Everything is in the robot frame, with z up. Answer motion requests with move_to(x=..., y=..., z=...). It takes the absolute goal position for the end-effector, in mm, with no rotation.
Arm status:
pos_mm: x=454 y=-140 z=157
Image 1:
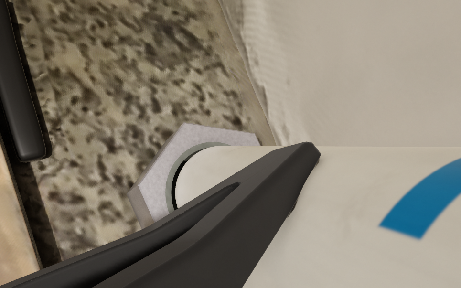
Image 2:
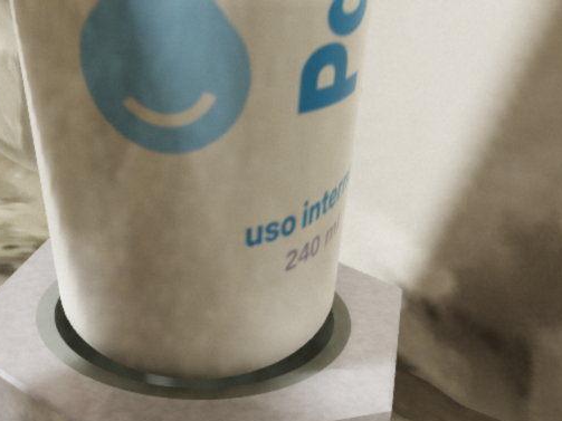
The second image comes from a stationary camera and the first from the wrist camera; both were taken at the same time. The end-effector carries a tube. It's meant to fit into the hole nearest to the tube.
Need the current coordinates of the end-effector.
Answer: x=454 y=-140 z=157

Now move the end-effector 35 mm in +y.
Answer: move_to(x=454, y=-105, z=157)
